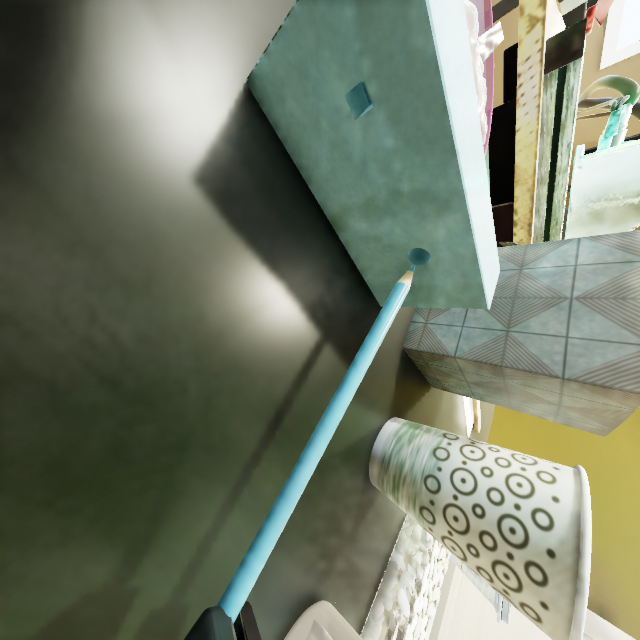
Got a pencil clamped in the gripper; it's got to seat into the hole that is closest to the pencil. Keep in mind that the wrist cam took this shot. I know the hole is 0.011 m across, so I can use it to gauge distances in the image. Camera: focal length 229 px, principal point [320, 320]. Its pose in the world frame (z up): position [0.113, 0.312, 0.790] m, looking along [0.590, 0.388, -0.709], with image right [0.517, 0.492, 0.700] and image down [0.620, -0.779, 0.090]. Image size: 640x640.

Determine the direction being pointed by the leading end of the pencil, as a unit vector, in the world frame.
[-0.05, 1.00, 0.08]
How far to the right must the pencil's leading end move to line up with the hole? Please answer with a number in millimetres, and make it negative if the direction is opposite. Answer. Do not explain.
0
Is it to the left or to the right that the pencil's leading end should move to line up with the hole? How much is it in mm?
0 mm
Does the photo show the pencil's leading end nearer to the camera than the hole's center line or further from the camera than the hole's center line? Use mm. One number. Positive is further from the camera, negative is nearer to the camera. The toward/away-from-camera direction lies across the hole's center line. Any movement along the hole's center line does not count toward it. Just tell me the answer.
0
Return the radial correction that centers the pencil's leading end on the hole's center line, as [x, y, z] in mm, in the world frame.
[0.0, 0.0, 0.4]
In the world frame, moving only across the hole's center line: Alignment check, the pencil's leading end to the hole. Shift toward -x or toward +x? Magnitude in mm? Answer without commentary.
0 mm
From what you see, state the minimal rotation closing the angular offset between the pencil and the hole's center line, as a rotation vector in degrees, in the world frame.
[-5, 0, -3]
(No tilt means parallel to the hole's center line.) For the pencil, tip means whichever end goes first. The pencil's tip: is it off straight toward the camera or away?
Toward, by 5.1°.
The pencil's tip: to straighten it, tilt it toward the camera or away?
Away, by 5.1°.
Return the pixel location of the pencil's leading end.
[414, 265]
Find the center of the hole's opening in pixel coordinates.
[418, 256]
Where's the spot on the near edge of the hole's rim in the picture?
[422, 248]
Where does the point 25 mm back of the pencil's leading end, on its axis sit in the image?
[392, 304]
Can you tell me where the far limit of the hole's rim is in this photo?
[415, 264]
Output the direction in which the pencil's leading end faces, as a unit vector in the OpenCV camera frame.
[0.52, -0.80, 0.30]
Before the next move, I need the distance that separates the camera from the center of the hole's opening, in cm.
13.0 cm
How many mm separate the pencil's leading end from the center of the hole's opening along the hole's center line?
6 mm
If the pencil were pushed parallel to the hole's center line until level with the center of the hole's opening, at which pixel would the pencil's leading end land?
[418, 256]
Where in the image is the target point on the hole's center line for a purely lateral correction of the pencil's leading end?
[414, 265]
